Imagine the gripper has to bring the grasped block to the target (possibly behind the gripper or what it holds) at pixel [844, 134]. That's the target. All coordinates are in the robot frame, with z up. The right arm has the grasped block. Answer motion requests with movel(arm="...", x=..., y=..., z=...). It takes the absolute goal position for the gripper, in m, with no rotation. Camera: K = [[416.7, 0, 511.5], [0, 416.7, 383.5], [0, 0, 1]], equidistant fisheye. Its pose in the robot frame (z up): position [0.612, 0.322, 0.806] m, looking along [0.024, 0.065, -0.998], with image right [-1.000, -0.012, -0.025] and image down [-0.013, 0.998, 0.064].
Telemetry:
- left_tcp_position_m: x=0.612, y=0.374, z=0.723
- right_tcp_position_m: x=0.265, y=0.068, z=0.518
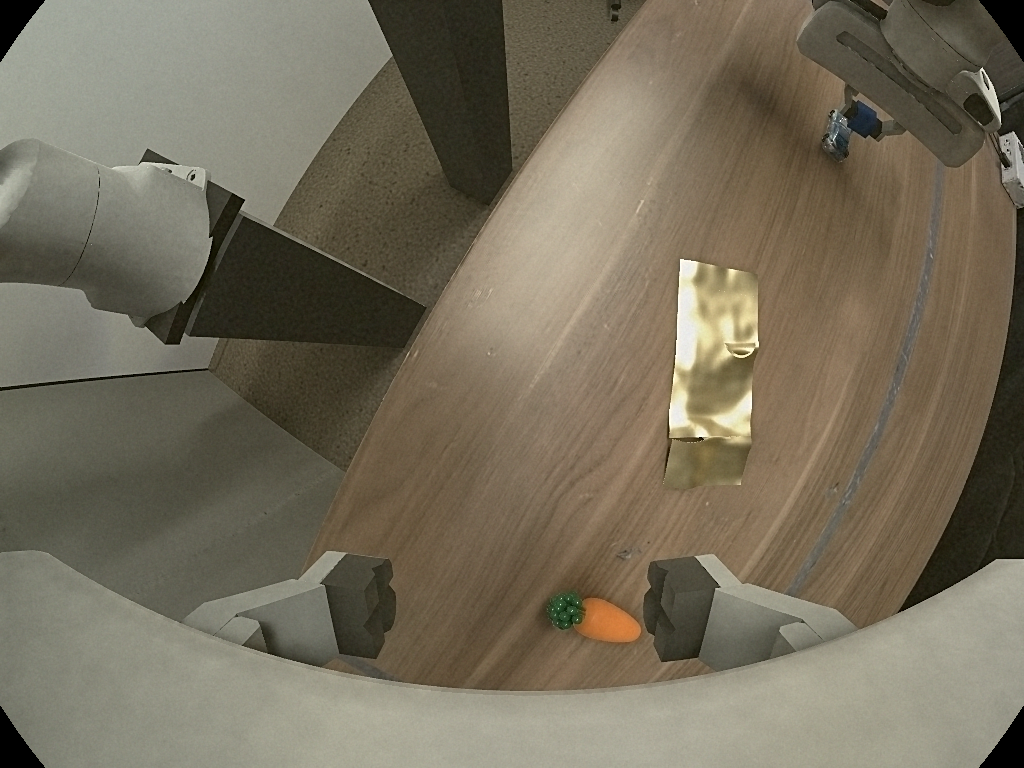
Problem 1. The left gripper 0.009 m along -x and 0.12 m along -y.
movel(arm="left", x=0.603, y=0.254, z=0.723)
